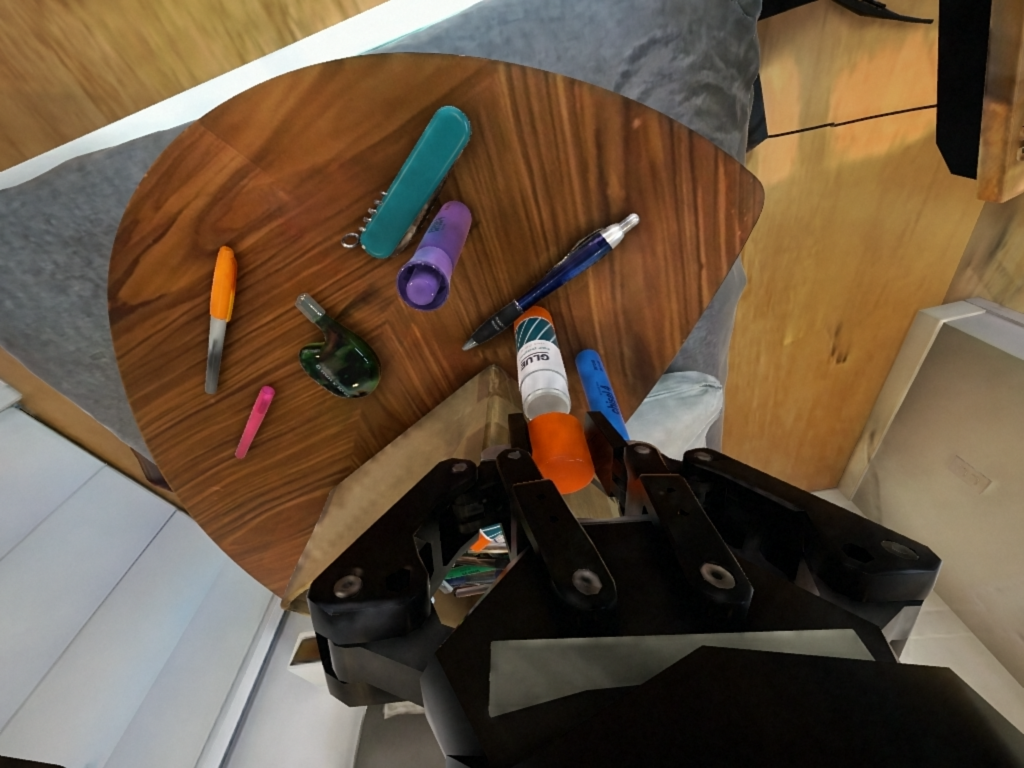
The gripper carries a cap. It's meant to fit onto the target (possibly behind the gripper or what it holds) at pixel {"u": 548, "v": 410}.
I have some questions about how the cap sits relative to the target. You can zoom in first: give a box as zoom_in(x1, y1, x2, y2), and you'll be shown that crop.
zoom_in(480, 370, 640, 530)
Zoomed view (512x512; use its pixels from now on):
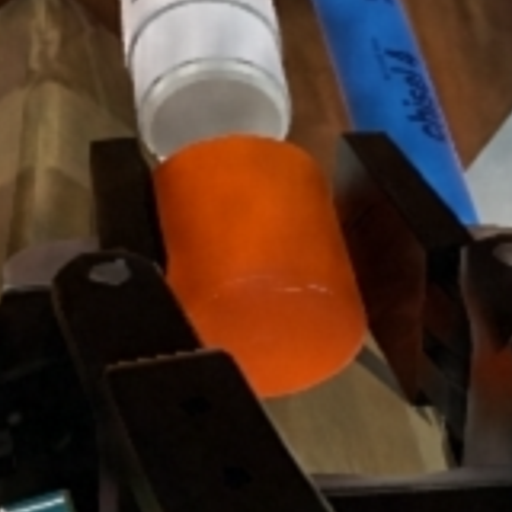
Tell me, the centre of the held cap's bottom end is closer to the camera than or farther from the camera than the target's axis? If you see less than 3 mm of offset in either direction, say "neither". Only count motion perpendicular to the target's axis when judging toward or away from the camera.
neither
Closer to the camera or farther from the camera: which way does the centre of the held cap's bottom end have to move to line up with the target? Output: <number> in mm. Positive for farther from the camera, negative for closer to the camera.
2
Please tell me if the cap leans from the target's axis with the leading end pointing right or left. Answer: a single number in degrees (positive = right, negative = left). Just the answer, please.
-1
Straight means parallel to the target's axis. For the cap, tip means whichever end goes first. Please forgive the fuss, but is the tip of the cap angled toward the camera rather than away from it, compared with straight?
Yes
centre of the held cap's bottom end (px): (231, 198)
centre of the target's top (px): (217, 129)
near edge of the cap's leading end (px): (222, 133)
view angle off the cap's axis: 50 deg
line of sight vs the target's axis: 41 deg
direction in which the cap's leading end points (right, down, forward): [-0.06, -0.67, 0.74]
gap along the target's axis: 17 mm
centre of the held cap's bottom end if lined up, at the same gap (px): (229, 206)
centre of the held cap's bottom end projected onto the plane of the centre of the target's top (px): (219, 121)
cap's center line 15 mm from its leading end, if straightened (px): (243, 275)
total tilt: 6 deg
